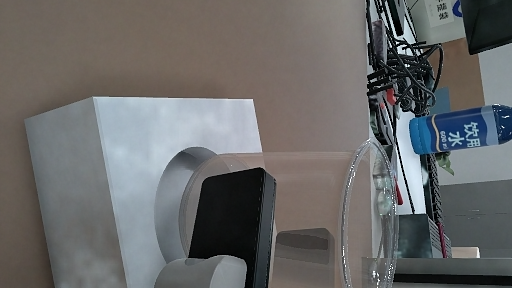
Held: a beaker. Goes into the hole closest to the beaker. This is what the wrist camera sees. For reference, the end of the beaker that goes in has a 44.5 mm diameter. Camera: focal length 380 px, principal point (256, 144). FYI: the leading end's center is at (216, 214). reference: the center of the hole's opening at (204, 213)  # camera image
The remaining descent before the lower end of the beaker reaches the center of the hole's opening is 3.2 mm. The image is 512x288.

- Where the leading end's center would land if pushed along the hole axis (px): (209, 214)
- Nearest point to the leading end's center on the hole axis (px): (211, 212)
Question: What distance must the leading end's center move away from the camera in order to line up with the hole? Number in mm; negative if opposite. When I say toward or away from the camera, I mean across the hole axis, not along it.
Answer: -3.2
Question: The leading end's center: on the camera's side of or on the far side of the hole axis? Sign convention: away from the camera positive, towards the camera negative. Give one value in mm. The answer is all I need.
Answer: 3.2
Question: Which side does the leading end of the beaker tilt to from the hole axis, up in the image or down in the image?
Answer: Up
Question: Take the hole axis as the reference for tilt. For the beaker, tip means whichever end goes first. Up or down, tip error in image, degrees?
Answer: Up 7°
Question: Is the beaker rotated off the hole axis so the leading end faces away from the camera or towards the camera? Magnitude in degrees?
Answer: Away, 3 degrees
